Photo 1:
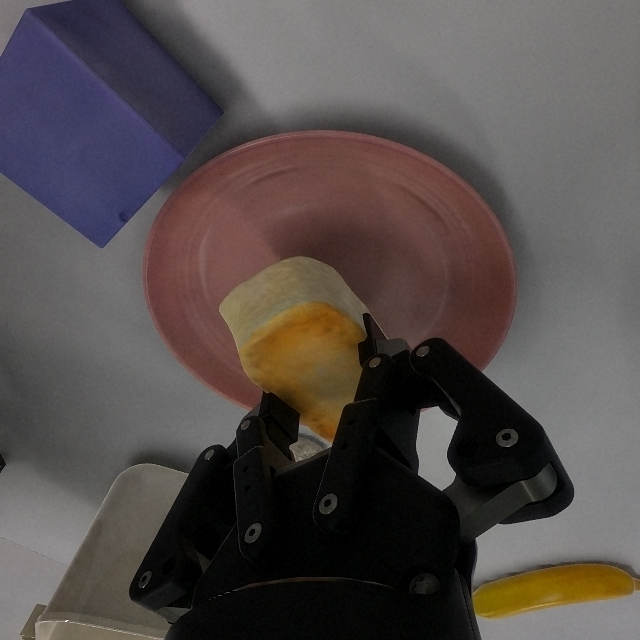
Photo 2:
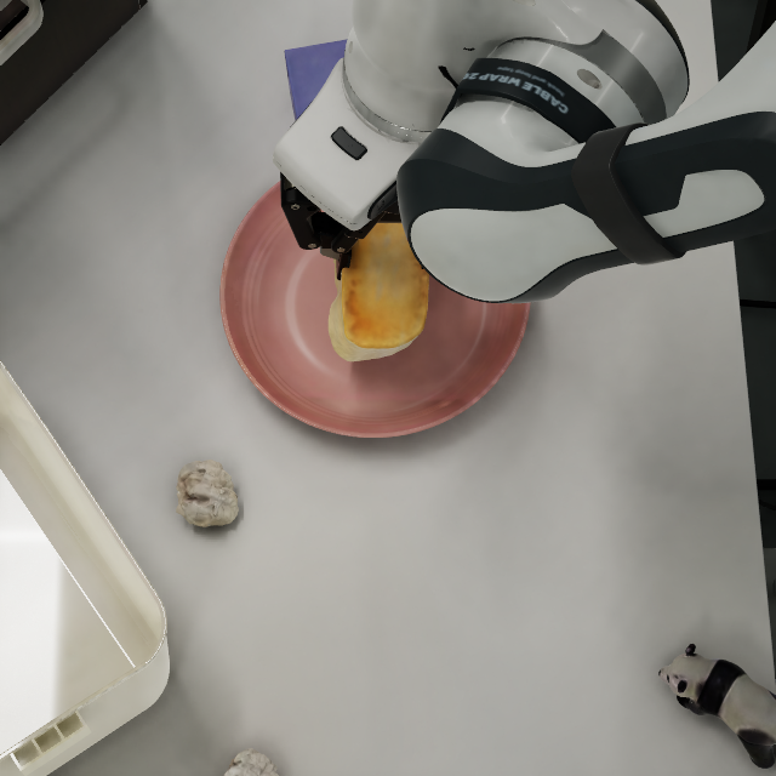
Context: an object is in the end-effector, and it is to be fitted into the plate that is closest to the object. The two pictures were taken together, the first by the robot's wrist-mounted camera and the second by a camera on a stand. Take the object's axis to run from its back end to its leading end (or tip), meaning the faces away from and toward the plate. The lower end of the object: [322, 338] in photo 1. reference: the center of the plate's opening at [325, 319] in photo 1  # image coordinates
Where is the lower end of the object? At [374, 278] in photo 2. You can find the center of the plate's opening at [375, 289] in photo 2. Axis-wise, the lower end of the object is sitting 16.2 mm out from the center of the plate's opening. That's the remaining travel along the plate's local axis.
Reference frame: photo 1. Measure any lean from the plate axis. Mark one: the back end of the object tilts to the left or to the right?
right

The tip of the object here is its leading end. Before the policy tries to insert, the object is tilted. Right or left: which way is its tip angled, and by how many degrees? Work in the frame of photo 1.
Left, 13 degrees

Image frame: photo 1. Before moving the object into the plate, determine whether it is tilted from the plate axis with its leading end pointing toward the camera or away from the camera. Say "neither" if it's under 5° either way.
neither
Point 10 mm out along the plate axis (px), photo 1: [323, 331]
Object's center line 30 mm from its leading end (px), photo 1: [332, 383]
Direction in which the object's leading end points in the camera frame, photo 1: [-0.15, -0.67, 0.73]
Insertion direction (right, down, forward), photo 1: [0.07, -0.65, 0.76]
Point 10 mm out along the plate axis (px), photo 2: [374, 283]
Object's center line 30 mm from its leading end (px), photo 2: [381, 266]
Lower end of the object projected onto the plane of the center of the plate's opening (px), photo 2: [375, 288]
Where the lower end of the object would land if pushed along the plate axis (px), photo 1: [324, 318]
